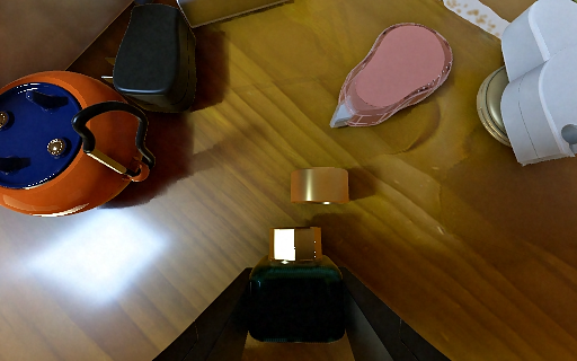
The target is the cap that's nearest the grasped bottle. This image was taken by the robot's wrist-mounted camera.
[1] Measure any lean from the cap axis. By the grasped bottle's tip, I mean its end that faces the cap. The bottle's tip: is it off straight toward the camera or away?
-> Away, by 3°.
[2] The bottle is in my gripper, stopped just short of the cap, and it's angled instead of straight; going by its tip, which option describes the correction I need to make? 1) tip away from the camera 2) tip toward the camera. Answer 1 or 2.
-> 2
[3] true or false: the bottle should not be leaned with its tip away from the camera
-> true
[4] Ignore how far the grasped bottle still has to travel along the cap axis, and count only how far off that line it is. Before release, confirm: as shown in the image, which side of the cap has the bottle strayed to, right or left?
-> Left
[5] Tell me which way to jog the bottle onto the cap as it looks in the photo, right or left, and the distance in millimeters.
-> Right, 12.5 millimeters
